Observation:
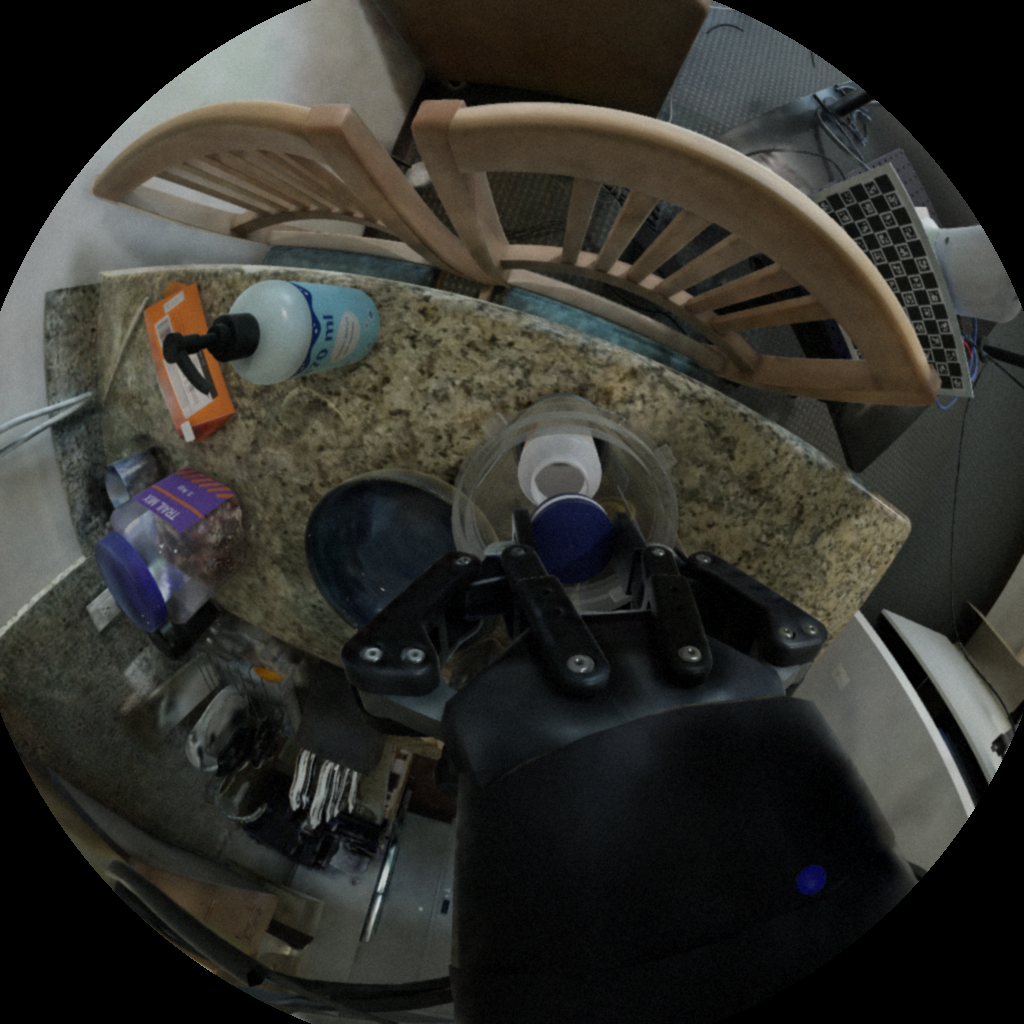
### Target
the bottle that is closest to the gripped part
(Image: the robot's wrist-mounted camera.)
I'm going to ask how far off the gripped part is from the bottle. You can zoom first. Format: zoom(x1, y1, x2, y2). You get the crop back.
zoom(510, 440, 670, 600)
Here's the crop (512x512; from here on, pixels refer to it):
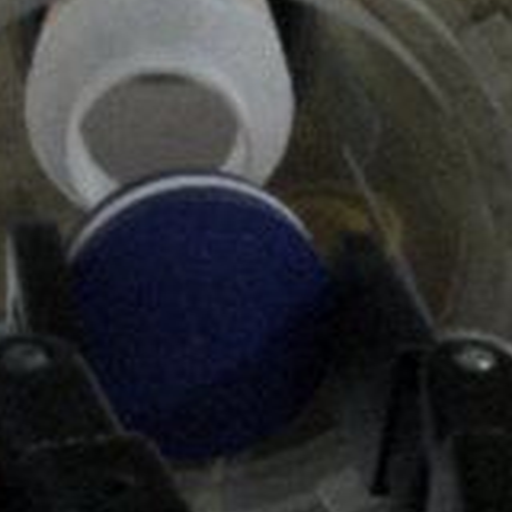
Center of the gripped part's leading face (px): x=186, y=301
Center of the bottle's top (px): x=159, y=154
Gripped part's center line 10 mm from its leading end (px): x=197, y=326
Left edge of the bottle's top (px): x=65, y=156
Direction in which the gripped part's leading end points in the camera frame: [-0.01, -0.29, 0.96]
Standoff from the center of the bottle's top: 36.1 mm
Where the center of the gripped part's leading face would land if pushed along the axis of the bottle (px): x=182, y=196
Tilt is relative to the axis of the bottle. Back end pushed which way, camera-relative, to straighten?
Away from the camera.
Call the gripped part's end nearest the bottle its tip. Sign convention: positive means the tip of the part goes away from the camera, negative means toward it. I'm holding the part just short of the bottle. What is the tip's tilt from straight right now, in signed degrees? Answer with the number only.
10
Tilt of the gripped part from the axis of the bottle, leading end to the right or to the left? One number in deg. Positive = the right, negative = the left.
-8
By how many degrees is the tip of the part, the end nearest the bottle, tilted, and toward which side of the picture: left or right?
8° to the left
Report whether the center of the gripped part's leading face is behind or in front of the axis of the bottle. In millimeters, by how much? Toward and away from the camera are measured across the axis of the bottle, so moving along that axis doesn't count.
Behind, 8.0 mm
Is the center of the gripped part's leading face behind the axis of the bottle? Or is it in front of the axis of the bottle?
Behind
